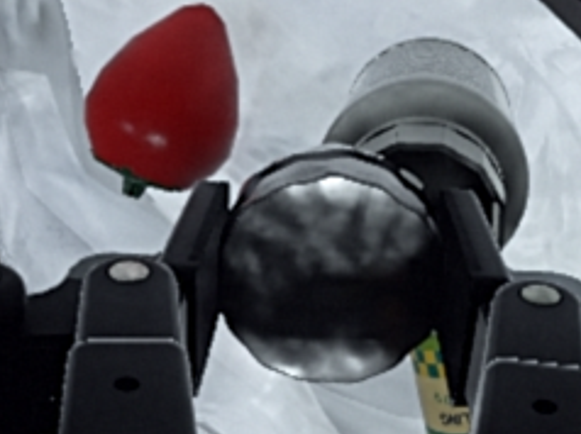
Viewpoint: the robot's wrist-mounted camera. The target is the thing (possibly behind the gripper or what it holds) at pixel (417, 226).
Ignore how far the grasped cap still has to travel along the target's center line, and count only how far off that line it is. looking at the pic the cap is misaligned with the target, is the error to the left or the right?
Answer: to the left

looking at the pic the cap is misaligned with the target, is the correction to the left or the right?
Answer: to the right

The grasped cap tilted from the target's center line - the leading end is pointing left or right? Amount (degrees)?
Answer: 7° left

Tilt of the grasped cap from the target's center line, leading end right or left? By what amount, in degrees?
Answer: 7° left

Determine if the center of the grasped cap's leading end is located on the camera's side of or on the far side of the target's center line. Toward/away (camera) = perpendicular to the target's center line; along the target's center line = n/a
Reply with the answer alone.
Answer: Far side

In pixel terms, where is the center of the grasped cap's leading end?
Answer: [331, 250]

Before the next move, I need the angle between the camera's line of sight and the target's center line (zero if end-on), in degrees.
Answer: 23

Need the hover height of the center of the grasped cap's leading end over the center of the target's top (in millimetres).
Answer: 9.6

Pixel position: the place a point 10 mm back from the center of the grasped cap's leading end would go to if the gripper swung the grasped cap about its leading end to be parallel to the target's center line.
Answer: [323, 274]

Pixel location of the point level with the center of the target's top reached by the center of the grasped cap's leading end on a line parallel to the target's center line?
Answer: [339, 230]
